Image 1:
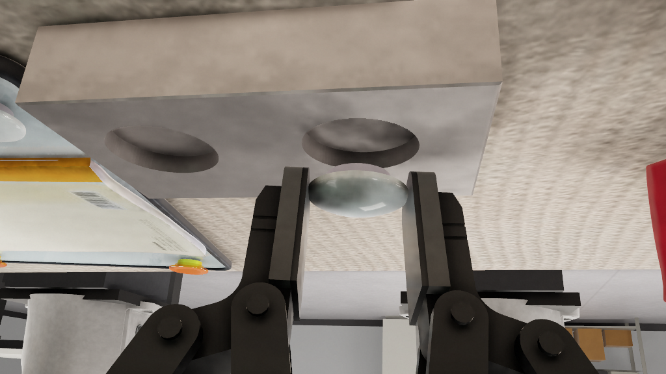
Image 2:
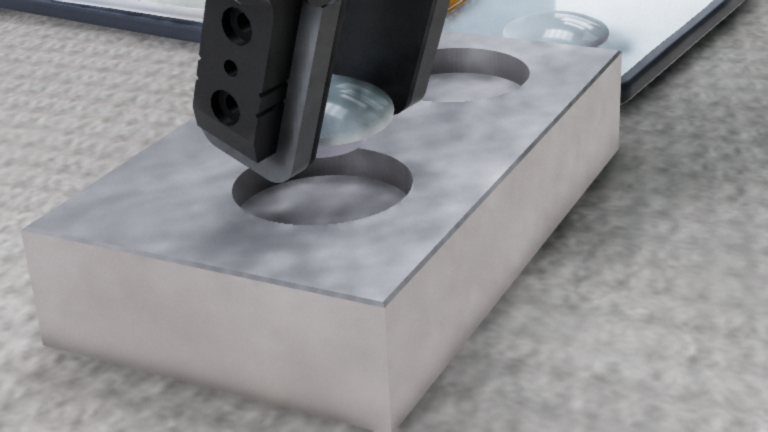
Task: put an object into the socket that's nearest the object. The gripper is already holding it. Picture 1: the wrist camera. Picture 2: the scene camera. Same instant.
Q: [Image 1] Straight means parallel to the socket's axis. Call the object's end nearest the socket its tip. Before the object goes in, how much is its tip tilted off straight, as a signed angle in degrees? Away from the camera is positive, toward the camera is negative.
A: +3°
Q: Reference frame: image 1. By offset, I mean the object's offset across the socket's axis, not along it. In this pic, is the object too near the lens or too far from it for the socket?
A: Too far
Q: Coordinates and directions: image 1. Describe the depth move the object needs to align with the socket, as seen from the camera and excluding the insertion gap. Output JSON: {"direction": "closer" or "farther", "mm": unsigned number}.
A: {"direction": "closer", "mm": 0.8}
